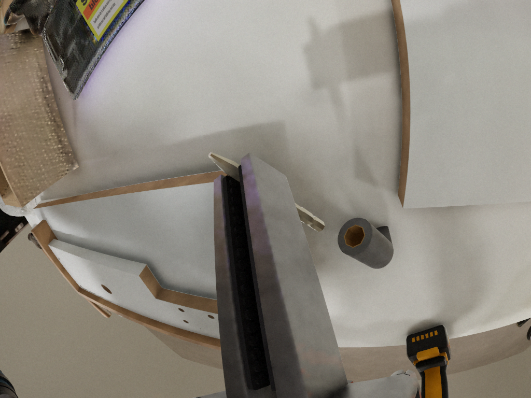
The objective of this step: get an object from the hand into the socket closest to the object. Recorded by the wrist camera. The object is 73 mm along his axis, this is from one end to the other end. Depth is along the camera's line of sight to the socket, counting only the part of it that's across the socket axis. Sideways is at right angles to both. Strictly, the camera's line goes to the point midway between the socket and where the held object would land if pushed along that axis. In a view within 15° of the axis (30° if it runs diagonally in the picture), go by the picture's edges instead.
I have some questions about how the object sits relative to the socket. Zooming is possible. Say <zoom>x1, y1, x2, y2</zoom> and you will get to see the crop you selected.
<zoom>280, 180, 380, 280</zoom>
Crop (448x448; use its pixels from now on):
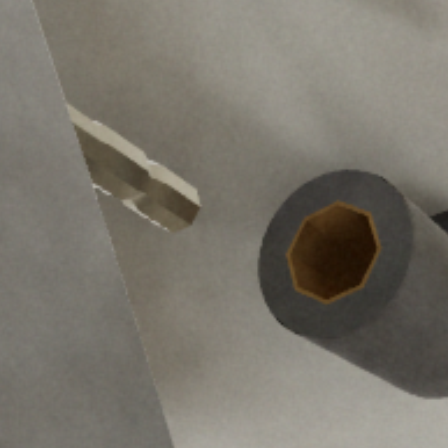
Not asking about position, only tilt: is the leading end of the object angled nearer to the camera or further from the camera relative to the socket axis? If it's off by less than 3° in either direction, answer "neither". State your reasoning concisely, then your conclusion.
Leading end at (177, 208)
10 mm back along its center line: (134, 179)
If it were straight, that would be at (129, 178)
The difference has a component of 4.4 px nearer to the camera
At about 6.29 px/mm, that's 4.4 / 6.29 = 0.7 mm
Its rear end leans asin(0.7 / 10) = 4° that way, so its leading end points further from the camera
Answer: further
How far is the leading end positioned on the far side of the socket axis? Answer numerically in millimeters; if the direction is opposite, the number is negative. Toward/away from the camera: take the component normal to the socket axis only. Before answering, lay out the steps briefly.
Leading end at (177, 208), socket at (332, 251)
Gap along the axis ≈ 14.3 mm
Pushed straight in, it lands at (238, 245)
Its miss has a component of 82.9 px further from the camera
Scale that way ≈ 6.38 px/mm
Offset = 82.9 / 6.38 = 13.0 mm
Answer: +13.0
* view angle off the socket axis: 33°
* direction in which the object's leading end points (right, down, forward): [0.67, 0.41, 0.62]
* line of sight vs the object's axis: 37°
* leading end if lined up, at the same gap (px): (277, 213)
